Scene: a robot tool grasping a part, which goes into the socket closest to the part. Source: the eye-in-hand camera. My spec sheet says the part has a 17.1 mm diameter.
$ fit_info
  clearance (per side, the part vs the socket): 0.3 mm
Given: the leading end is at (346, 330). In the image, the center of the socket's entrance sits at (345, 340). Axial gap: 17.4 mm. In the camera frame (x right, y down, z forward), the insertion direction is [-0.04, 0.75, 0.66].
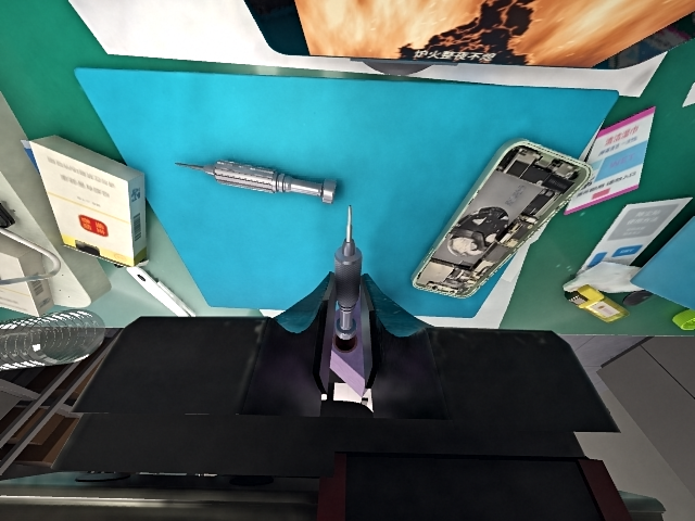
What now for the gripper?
It's lined up and straight, so guide it straight in.
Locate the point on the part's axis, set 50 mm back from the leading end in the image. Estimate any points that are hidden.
(347, 291)
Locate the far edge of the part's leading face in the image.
(346, 320)
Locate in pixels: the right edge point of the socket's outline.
(355, 341)
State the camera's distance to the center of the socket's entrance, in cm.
20.6 cm
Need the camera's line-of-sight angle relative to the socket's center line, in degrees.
29°
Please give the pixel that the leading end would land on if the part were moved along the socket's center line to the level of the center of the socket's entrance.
(345, 341)
